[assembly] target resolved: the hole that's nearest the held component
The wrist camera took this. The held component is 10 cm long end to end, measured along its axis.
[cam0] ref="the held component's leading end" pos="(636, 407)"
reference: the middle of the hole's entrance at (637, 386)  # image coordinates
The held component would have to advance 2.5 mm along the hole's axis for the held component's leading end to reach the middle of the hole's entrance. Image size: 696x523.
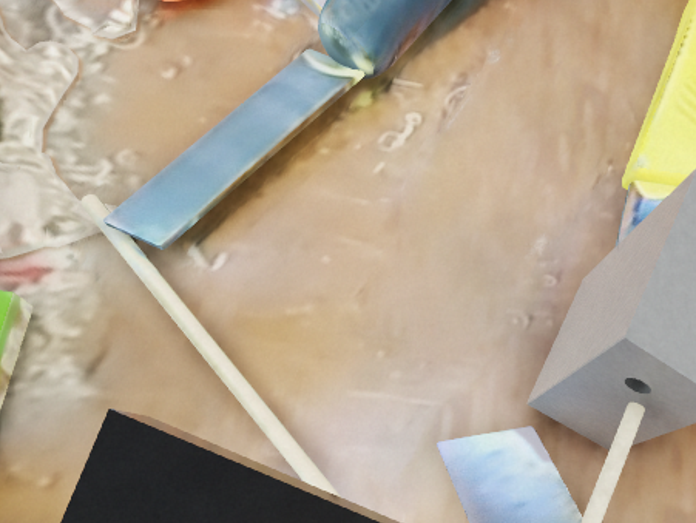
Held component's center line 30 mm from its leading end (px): (597, 508)
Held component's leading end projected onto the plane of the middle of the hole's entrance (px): (639, 399)
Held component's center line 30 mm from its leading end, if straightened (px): (594, 509)
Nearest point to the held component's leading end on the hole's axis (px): (634, 394)
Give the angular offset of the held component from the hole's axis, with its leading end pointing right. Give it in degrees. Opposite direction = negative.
-1
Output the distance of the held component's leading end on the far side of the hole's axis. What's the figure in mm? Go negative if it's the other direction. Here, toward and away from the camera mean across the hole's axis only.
7
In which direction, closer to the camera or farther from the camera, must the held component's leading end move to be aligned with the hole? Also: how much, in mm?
Closer, 7 mm
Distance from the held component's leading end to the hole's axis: 7 mm
